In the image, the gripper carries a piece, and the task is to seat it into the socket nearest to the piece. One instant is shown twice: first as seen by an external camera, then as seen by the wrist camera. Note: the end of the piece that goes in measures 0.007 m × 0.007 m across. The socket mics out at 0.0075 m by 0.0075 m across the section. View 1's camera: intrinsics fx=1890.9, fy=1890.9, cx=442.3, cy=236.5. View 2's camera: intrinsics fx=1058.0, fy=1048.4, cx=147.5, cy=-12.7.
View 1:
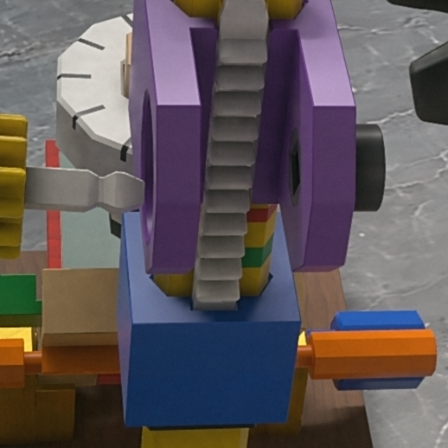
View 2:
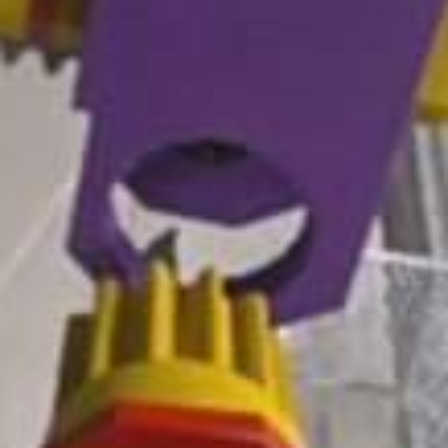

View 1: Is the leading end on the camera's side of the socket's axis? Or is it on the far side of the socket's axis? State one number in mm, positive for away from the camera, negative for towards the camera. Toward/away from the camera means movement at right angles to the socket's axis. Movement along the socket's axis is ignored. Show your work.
View 1: leading end at x=143, y=194, socket at x=295, y=167
View 2: leading end at x=173, y=242, socket at x=213, y=127
Let g be the gap along the axis, d the offset away from view 1's camera, and s the offset downward in view 1
s ≈ 5.0 mm
In view 1 it looks 28.5 mm out along the axis: 0.99 g + 0.16 d = 28.5
In view 2 it looks 16.4 mm out along the axis: 0.51 g - 0.74 d + 0.45 s = 16.4
Solving: g = 28.7 mm, d = 0.6 mm
=> 0.6

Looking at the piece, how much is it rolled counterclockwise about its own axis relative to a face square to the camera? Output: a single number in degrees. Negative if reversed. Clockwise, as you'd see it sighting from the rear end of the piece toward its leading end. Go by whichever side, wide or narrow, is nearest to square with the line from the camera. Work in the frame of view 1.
10

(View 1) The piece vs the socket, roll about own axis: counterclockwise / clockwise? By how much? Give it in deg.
9° clockwise

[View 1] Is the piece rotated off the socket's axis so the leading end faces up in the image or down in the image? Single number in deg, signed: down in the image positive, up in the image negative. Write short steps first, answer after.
Leading end at x=143, y=194
20 mm back along its center line: x=34, y=188
If it were straight, that would be at x=34, y=195
The difference has a component of 7.0 px up in the image
At about 5.4 px/mm, that's 7.0 / 5.4 = 1.3 mm
Its rear end leans asin(1.3 / 20) = 4° that way, so its leading end points down in the image
=> 4

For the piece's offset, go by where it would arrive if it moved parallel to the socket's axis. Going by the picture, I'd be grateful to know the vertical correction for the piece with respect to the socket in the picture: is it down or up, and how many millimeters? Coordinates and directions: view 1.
Up, 5.0 mm

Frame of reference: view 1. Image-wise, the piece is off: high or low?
Low
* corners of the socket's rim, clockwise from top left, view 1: x=297, y=141, x=299, y=180, x=293, y=193, x=291, y=155
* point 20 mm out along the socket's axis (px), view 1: x=190, y=167
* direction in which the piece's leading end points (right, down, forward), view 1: [0.97, 0.05, 0.24]
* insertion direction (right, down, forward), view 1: [0.97, -0.01, 0.23]
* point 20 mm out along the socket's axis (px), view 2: x=209, y=196
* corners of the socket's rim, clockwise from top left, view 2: x=180, y=127, x=212, y=98, x=246, y=127, x=214, y=155
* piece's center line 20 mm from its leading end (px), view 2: x=172, y=337
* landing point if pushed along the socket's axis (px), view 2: x=185, y=136
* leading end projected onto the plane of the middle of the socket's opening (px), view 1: x=295, y=193

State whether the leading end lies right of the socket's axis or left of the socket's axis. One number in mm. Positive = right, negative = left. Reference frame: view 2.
-4.5

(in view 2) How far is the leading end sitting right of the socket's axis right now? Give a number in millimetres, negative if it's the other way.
-4.5
